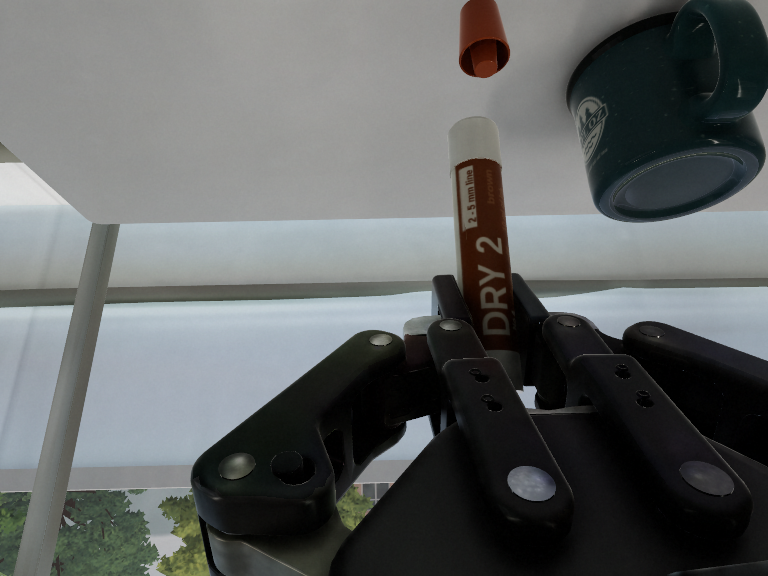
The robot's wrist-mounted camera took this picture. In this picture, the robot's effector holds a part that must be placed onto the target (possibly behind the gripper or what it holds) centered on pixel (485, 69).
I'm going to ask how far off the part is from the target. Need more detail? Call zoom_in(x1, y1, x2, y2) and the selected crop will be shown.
zoom_in(330, 40, 550, 260)
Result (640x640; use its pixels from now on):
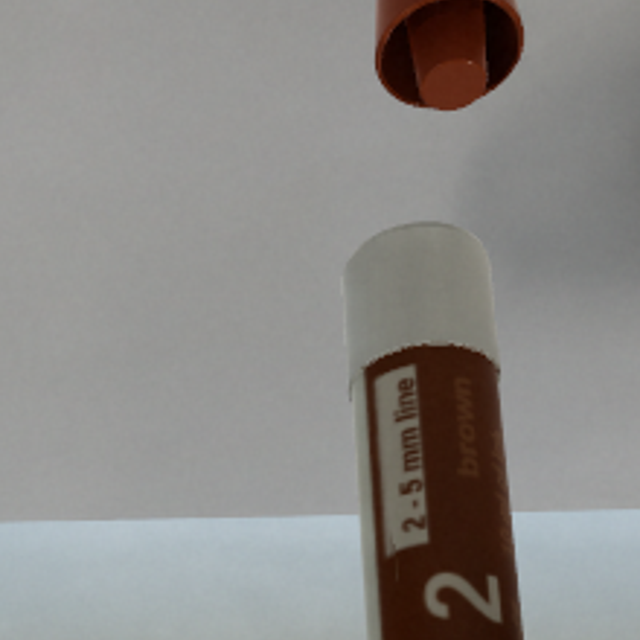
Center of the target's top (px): (453, 87)
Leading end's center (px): (414, 266)
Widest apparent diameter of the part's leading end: 150 px
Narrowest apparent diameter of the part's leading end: 90 px
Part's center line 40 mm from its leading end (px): (440, 566)
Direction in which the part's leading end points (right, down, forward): [-0.01, -0.94, 0.34]

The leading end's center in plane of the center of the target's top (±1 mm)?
No
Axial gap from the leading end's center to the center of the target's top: 2.59 cm
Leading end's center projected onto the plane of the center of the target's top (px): (396, 100)

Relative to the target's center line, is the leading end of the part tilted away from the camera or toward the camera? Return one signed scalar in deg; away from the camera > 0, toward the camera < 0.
-1

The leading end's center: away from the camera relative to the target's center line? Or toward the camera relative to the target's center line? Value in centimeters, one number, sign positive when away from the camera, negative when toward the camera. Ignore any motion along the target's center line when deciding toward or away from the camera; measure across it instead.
0.02

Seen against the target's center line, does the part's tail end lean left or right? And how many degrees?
Left, 1°

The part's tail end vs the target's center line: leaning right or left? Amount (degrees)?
Left, 1°
